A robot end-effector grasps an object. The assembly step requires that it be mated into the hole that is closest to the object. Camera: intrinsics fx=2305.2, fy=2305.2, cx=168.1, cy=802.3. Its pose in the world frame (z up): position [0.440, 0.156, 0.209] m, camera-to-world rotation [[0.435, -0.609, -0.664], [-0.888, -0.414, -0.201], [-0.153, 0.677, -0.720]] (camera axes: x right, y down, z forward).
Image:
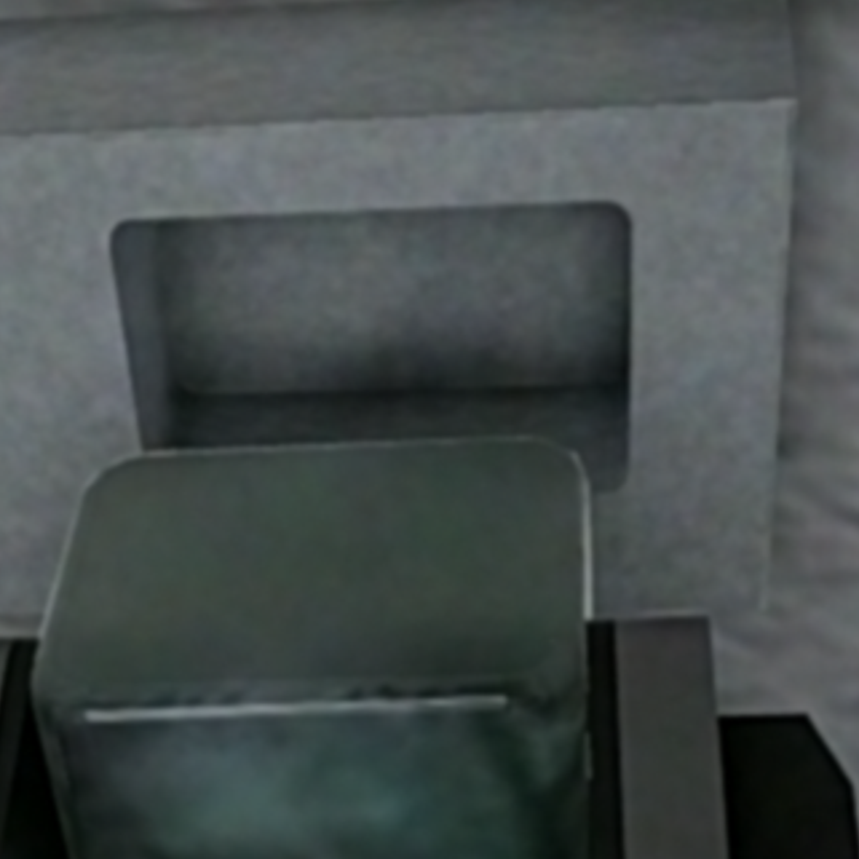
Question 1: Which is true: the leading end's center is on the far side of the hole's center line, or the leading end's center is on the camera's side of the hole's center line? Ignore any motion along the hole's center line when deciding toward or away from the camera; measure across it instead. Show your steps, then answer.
Leading end at (345, 555), hole at (374, 360)
Gap along the axis ≈ 26.6 mm
Pushed straight in, it lands at (381, 335)
Its miss has a component of 26.0 px towards the camera
Scale that way ≈ 11.93 px/mm
Offset = 26.0 / 11.93 = 2.2 mm
Final answer: Camera's side

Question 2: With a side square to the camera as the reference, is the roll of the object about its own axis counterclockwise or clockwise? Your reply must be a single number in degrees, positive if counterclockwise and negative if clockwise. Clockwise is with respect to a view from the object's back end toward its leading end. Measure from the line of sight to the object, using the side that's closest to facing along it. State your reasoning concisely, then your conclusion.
Across its leading end, its midline runs from (126, 563) to (574, 548)
Square to the camera, that would run from (123, 525) to (570, 586)
So it's rolled about 12° counterclockwise
Final answer: 12

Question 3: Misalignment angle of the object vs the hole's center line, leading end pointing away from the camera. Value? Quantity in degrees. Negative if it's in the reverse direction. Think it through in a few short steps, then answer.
Leading end at (345, 555)
20 mm back along its center line: (316, 762)
If it were straight, that would be at (312, 763)
The difference has a component of 2.1 px towards the camera
At about 12.84 px/mm, that's 2.1 / 12.84 = 0.2 mm
Its back end leans asin(0.2 / 20) = 1° that way, so its leading end points away from the camera
Final answer: 1

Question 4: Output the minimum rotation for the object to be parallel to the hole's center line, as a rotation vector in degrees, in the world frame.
[0, -1, 0]

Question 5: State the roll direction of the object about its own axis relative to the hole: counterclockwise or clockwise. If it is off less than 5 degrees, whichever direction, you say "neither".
neither

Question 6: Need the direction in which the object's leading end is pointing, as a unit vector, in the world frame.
[-0.01, 0.01, -1.00]

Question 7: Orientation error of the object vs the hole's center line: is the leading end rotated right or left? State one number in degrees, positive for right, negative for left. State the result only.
-1

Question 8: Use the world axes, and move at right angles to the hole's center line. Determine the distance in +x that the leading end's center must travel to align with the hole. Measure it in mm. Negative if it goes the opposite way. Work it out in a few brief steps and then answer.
Move right ≈ -0.2 mm, along [0.37, -0.93, 0.00]
Move away from the camera ≈ 2.2 mm, along [-0.93, -0.37, 0.00]
x: -0.2 × 0.37 + 2.2 × -0.93 = -2.1 mm
Final answer: -2.1
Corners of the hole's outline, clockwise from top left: (104, 220), (632, 199), (629, 493), (149, 500)
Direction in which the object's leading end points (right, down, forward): [0.14, -0.67, 0.73]
